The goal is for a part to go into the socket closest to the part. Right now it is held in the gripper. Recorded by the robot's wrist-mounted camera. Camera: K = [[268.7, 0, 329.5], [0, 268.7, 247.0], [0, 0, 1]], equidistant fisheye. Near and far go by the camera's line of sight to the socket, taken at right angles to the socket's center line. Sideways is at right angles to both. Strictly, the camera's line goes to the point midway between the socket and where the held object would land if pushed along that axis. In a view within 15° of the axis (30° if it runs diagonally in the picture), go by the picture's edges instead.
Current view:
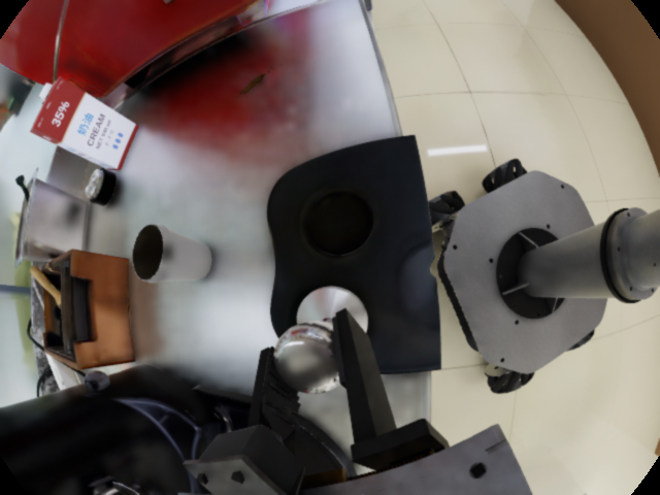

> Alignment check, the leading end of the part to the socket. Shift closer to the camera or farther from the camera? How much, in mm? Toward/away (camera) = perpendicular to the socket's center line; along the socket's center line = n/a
farther, 10.4 mm
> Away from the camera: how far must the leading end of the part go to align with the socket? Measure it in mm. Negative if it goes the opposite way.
10.4
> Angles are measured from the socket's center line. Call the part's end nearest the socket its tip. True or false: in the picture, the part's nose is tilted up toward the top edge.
True
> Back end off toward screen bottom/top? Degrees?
Toward screen bottom, 13°
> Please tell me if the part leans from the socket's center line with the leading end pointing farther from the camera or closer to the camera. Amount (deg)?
farther, 1°
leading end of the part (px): (332, 320)
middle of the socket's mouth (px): (324, 324)
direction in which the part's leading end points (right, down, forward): [0.17, -0.04, 0.98]
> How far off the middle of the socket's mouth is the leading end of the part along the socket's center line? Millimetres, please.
Can't tell exactly at this size: probably 0 to 19 mm. A closer look would help.
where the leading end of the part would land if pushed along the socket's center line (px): (335, 319)
